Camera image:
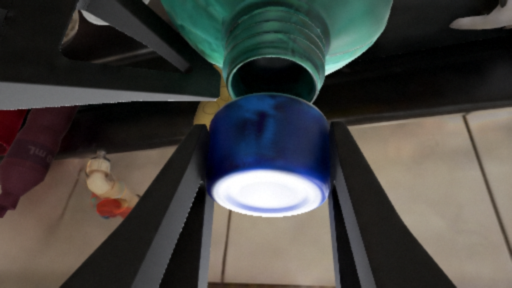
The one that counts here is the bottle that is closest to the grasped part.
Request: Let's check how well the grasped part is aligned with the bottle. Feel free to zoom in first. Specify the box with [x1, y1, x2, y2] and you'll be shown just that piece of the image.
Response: [170, 20, 390, 240]
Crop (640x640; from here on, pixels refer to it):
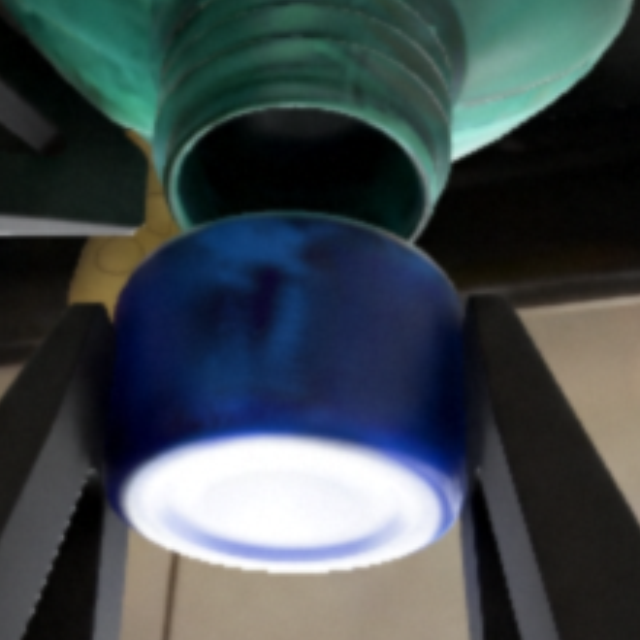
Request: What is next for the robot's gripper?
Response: Swing the grasped part's tail end 2 degrees to the far side, pivoting on its leading end. Shift the grasped part 7.4 mm to the near side. Then push it straight on.
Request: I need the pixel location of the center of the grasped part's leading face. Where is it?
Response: x=288, y=326
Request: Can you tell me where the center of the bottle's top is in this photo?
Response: x=297, y=202
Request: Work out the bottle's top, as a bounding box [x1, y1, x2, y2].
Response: [161, 96, 437, 284]
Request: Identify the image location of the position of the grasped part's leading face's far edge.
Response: x=283, y=413
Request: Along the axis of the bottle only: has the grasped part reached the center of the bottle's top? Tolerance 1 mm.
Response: no
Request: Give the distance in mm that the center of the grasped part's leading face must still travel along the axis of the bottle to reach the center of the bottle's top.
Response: 10.0 mm
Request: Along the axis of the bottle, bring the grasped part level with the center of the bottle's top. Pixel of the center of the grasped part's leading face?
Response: x=293, y=249
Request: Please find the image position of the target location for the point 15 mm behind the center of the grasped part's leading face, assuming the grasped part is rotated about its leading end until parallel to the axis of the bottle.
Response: x=280, y=462
